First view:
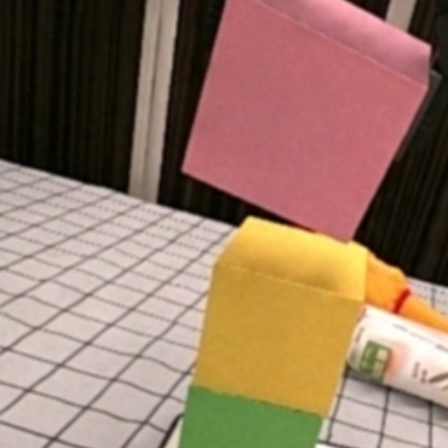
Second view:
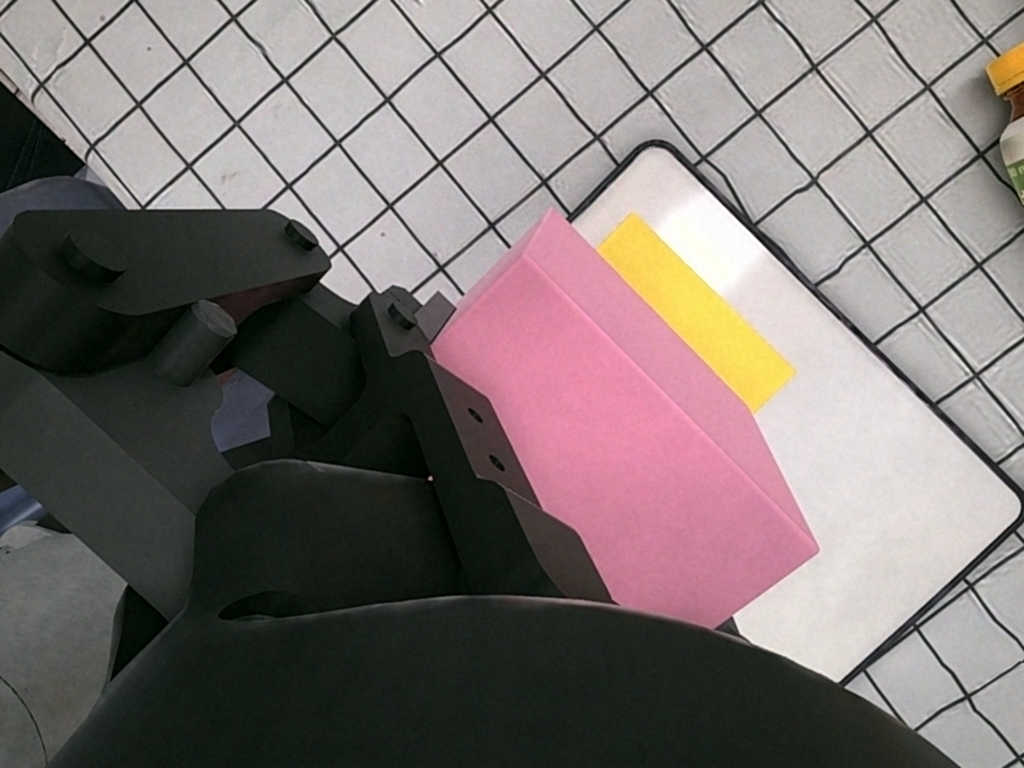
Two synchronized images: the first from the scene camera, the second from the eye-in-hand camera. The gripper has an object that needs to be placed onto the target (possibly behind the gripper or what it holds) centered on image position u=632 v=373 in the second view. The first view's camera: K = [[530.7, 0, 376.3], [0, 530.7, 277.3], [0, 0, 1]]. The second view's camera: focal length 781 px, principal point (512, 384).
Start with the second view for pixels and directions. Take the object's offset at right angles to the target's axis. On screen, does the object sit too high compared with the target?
No
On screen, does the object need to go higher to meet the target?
Yes
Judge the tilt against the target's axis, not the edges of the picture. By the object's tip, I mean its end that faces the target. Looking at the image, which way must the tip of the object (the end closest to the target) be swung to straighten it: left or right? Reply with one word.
left
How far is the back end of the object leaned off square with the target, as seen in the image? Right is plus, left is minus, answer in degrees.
-2°
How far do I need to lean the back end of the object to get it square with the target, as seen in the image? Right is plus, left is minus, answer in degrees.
2°
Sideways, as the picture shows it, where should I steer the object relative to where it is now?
Further right
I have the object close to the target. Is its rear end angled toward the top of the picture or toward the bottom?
Bottom
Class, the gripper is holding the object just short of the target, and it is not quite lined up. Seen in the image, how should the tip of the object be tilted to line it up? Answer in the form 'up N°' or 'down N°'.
down 15°
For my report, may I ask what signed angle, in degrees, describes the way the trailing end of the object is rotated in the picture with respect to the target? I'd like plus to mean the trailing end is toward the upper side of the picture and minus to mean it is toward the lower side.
-15°
